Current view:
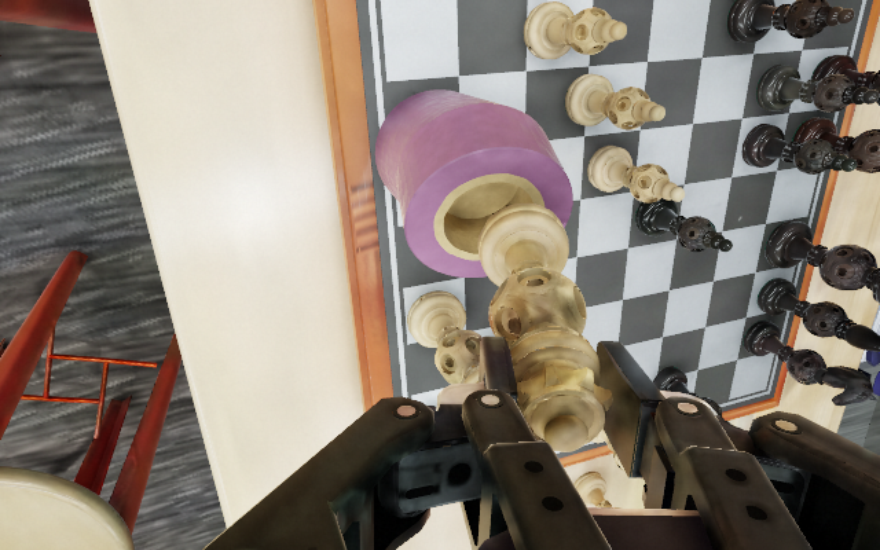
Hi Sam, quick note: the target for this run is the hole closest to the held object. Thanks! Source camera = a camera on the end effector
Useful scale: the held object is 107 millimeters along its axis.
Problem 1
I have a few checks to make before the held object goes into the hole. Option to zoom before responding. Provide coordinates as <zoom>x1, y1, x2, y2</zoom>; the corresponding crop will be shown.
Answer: <zoom>250, 10, 790, 550</zoom>
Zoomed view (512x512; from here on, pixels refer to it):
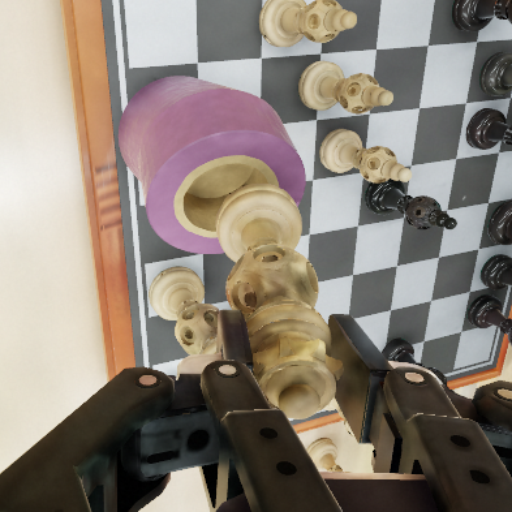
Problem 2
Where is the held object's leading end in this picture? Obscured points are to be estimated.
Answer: (257, 222)
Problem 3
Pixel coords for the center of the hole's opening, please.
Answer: (226, 199)
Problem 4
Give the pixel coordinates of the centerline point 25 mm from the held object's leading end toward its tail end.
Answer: (266, 250)
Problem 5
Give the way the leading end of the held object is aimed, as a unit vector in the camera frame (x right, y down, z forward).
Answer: [0.00, -0.49, 0.87]
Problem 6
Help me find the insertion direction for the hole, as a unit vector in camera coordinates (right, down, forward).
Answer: [-0.16, -0.73, 0.66]
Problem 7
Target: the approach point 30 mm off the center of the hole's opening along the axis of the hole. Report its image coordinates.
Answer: (242, 246)
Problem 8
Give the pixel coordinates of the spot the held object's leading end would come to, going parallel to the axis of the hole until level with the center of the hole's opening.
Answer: (246, 191)
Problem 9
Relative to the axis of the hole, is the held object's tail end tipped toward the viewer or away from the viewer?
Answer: Toward
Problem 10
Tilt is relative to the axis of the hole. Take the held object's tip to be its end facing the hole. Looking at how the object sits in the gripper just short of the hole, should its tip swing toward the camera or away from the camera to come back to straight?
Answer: Its tip should swing 21° toward the camera.
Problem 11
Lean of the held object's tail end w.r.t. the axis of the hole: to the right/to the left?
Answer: Left
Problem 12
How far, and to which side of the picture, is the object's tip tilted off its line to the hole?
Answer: 2° to the right
